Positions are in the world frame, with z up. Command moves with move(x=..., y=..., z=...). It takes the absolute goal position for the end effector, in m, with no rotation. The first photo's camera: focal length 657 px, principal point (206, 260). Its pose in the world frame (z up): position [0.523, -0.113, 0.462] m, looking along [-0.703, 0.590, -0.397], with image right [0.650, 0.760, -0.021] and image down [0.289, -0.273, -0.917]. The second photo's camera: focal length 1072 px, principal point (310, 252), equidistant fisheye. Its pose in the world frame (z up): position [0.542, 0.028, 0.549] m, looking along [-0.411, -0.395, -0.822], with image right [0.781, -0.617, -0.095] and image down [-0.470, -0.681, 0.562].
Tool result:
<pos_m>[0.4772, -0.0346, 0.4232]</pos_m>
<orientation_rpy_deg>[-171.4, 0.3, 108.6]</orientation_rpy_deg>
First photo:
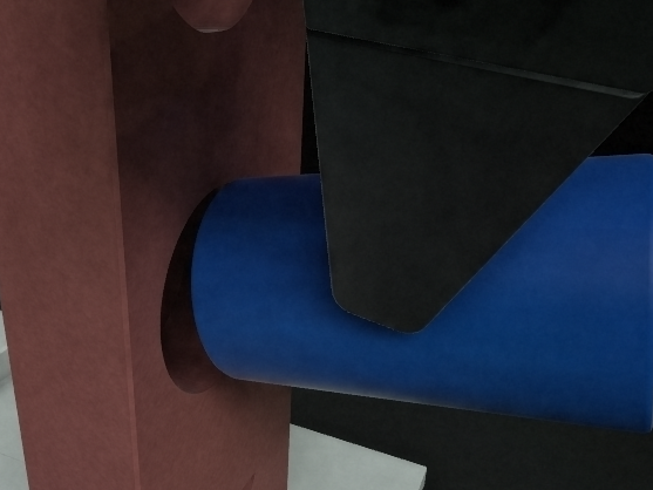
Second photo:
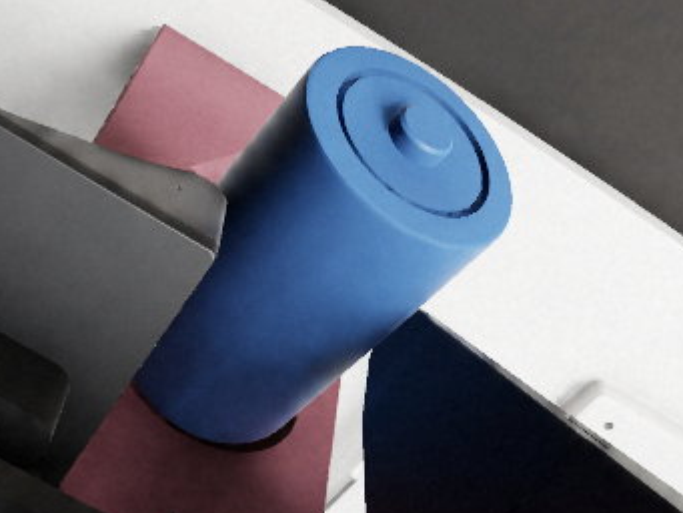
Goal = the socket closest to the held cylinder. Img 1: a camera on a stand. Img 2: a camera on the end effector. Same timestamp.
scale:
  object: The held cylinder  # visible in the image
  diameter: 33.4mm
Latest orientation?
[-171.4, 0.3, 108.6]
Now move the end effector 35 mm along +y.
move(x=0.4772, y=0.0004, z=0.4232)
